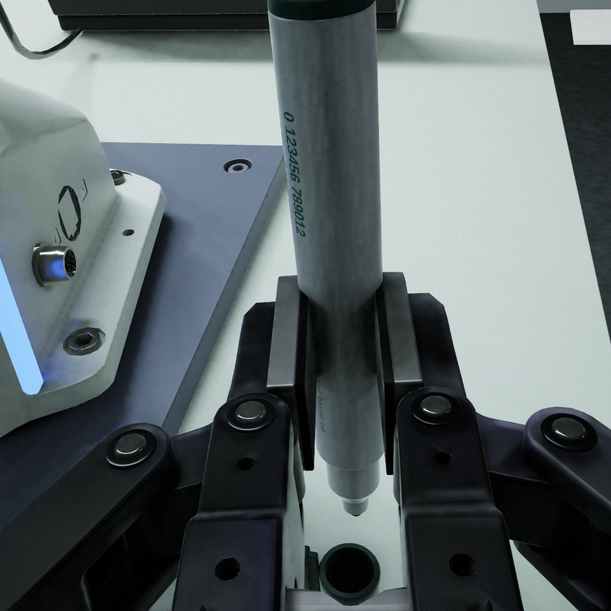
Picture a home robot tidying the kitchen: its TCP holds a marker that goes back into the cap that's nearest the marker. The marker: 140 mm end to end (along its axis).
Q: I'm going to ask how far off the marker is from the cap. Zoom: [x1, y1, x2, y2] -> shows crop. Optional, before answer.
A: [260, 361, 510, 611]
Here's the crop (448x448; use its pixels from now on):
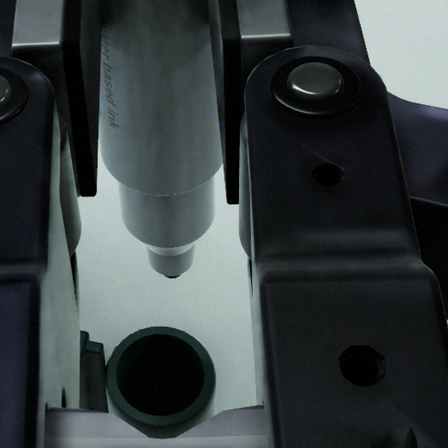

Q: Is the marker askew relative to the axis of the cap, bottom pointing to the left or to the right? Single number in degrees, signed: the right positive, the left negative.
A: 0

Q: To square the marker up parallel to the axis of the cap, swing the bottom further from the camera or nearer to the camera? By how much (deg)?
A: Further, 1°

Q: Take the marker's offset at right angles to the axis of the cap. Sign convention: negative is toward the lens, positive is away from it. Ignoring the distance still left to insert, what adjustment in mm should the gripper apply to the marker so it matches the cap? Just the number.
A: -6.6

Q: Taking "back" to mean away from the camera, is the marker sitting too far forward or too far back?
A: too far back

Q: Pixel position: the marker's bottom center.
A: [172, 272]

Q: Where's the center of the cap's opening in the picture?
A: [160, 374]

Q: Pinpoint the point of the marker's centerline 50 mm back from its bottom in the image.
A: [156, 42]

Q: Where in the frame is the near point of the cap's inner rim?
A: [163, 416]

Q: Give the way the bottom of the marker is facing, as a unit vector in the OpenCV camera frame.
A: [0.08, 0.78, 0.63]

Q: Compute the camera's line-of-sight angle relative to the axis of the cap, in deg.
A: 30°

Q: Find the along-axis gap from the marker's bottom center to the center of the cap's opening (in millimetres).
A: 17.5 mm

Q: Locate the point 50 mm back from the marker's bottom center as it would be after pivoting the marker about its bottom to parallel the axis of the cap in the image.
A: [156, 46]

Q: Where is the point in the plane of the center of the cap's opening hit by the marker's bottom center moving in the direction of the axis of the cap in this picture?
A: [176, 334]
